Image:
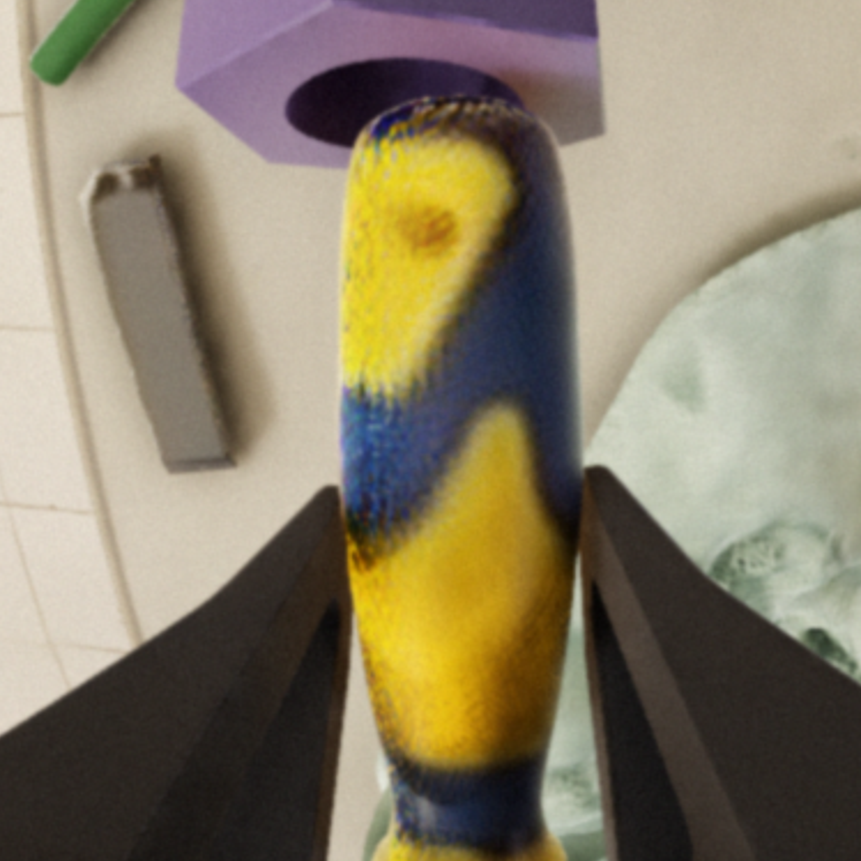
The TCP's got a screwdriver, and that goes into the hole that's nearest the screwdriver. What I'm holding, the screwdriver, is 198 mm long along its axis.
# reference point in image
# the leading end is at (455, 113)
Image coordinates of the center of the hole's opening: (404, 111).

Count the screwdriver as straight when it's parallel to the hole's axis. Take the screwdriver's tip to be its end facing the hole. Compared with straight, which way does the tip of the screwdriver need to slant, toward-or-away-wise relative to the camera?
Away from the camera
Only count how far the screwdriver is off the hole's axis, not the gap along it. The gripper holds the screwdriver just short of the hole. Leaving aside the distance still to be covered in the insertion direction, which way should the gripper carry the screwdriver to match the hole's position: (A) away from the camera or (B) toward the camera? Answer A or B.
A
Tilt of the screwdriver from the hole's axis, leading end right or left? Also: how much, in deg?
0°
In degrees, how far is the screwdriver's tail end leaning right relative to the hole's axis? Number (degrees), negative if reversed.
0
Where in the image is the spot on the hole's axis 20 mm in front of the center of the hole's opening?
(404, 256)
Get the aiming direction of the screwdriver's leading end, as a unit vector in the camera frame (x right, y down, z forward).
[-0.02, -0.98, 0.17]
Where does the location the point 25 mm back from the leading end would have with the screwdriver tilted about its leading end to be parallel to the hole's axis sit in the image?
(458, 301)
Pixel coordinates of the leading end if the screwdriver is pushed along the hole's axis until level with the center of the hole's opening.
(455, 104)
